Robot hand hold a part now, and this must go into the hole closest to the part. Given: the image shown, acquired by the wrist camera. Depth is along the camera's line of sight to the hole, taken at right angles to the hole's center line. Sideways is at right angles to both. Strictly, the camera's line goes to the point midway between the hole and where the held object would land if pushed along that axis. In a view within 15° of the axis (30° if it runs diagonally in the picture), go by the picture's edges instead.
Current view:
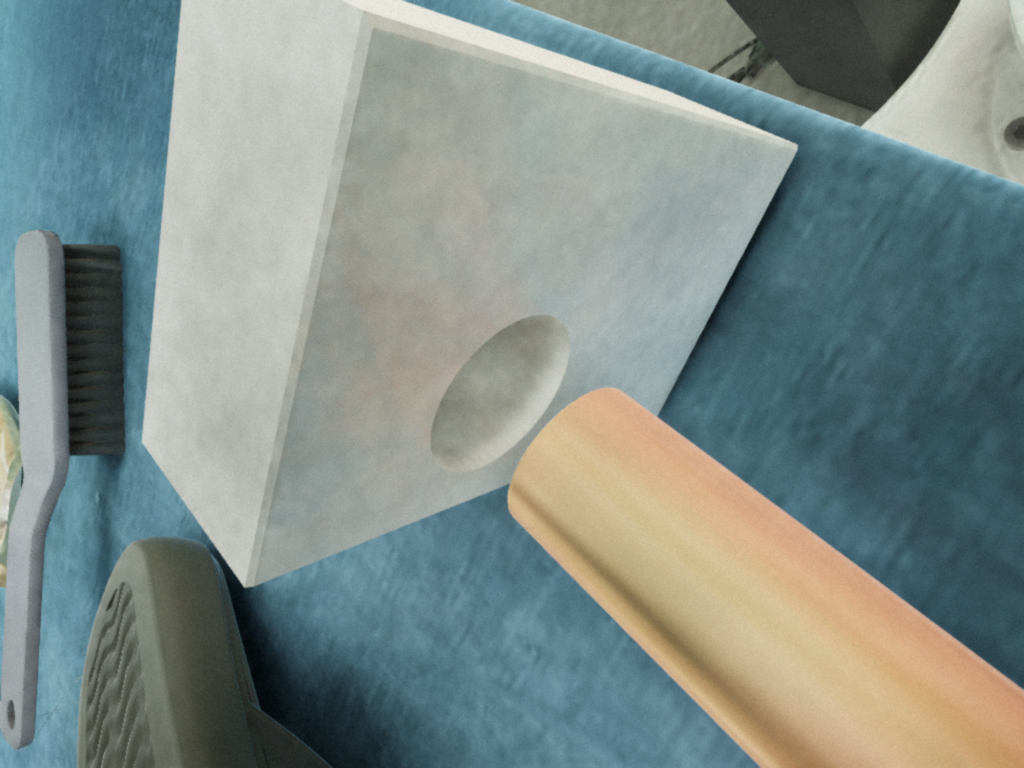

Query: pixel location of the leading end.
(567, 453)
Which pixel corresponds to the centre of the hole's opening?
(504, 397)
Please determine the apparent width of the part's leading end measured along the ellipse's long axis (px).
166 px
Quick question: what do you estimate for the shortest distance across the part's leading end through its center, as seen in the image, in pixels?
67 px
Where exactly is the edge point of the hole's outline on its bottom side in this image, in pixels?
(445, 469)
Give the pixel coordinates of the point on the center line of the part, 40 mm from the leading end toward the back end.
(805, 660)
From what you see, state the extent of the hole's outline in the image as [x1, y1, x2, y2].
[430, 315, 569, 471]
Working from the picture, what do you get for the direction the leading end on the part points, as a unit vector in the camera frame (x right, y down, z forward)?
[-0.66, -0.55, 0.51]
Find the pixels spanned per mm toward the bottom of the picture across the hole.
7.3
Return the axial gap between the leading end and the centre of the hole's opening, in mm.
7.2 mm
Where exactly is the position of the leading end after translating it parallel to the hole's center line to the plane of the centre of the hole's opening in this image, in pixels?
(533, 425)
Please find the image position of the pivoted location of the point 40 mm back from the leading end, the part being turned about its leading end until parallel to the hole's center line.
(810, 653)
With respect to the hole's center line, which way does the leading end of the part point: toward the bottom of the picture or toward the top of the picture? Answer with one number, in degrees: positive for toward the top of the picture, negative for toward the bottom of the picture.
+1
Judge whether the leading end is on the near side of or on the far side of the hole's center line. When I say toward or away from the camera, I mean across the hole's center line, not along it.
far side
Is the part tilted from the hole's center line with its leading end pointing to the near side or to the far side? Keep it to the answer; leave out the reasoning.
far side
